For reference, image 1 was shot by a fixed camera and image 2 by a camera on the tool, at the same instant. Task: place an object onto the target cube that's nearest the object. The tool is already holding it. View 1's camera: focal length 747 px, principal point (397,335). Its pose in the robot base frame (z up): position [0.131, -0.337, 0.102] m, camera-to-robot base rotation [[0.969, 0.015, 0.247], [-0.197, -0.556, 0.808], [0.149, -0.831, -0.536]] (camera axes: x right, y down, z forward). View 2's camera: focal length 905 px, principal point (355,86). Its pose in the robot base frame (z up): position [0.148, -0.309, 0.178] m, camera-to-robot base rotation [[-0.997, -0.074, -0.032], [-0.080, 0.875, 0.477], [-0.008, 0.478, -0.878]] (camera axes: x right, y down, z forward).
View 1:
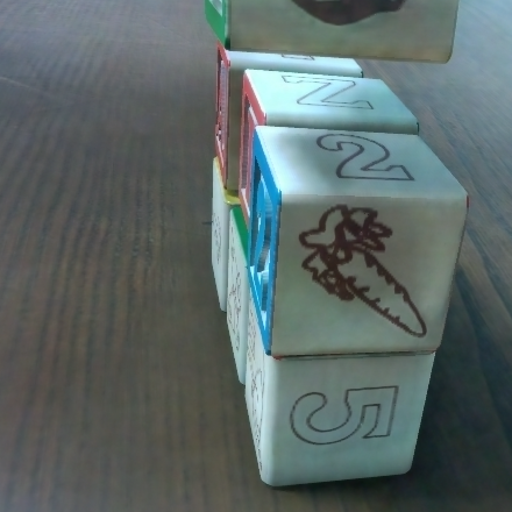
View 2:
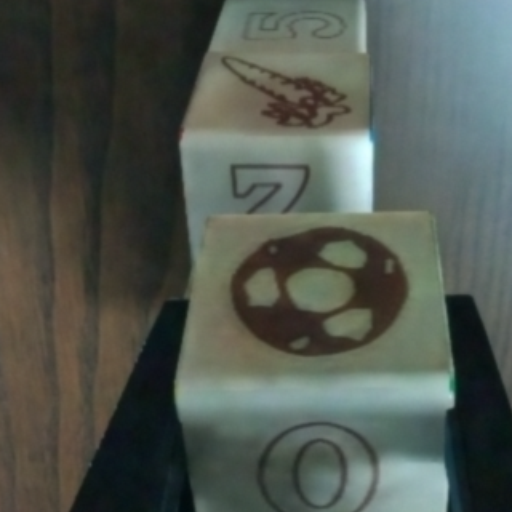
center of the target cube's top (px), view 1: (357,156)
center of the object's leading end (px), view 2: (323,286)
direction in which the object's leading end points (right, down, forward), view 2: [-0.01, -0.55, 0.84]
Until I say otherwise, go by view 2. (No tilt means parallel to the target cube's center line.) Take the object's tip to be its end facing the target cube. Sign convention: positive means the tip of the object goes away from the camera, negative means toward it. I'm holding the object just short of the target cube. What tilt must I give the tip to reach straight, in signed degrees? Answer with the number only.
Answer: 5
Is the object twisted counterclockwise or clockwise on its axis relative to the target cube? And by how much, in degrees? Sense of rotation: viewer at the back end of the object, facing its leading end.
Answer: 1° counterclockwise
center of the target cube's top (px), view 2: (278,213)
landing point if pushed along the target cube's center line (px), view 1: (309,154)
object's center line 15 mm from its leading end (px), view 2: (321,371)
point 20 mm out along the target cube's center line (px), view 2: (267,299)
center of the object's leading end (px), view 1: (319,42)
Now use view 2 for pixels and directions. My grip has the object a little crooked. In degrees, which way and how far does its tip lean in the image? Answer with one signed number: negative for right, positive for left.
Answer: 2°
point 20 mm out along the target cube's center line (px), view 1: (373,27)
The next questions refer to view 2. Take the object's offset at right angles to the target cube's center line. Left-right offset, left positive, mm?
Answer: -8 mm
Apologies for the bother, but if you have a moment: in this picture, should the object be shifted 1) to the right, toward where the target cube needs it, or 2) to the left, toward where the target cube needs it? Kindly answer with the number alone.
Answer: 2
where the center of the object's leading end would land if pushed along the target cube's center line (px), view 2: (327,214)
